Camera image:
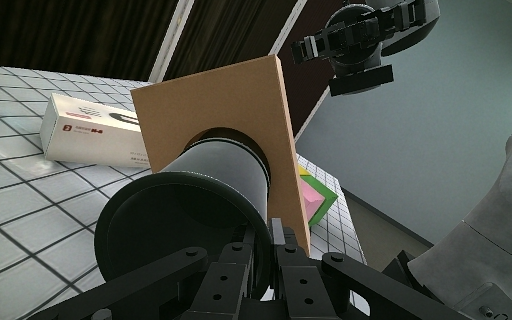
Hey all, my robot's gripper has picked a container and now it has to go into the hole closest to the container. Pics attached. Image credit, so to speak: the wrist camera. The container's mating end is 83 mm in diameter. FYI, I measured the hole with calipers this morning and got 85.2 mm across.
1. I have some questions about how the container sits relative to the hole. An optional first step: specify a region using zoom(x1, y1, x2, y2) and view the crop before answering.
zoom(140, 80, 340, 280)
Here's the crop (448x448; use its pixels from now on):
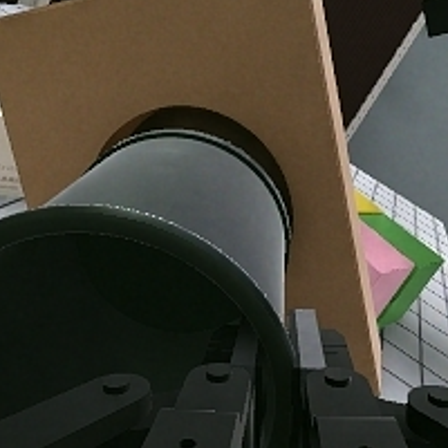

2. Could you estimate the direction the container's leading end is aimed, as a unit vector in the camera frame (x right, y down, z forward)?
[0.05, -0.28, 0.96]

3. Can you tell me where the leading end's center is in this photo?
(179, 237)

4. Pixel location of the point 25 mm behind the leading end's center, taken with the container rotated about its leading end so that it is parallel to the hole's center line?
(154, 260)

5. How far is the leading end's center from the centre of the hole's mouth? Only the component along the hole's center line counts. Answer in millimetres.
12 mm

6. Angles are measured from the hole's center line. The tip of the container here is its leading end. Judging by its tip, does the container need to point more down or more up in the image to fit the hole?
down

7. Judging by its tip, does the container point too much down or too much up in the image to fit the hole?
up

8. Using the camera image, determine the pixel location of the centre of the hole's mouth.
(186, 214)

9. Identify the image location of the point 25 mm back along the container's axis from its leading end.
(165, 265)

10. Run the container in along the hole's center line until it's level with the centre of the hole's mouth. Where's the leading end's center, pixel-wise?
(190, 227)

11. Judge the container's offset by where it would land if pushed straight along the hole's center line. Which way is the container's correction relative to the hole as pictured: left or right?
Left

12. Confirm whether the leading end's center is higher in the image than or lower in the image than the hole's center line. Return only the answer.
lower

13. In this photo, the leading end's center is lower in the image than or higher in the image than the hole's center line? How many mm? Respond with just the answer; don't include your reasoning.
6 mm lower

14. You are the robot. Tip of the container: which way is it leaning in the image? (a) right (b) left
b

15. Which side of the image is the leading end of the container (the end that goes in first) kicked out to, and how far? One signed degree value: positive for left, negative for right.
9.1°
